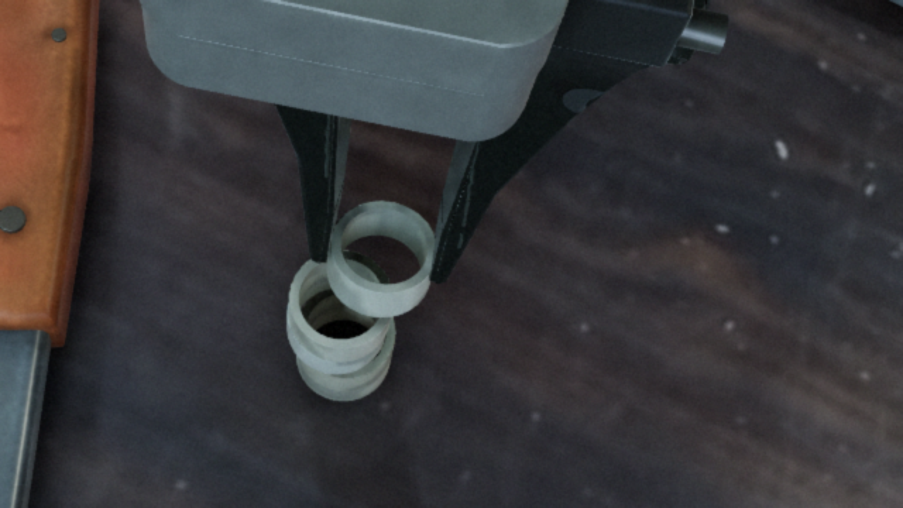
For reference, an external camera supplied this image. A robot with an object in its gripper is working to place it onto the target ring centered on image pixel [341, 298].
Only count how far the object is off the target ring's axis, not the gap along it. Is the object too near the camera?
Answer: No

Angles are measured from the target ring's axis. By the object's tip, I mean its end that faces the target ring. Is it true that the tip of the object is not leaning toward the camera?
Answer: No

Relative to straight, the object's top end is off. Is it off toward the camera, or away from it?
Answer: away

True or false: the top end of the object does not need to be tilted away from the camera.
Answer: True

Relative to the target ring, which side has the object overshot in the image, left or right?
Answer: Right

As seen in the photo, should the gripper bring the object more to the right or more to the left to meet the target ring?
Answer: It should bring it more to the left.

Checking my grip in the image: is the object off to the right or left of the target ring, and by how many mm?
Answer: Right, 6.7 mm
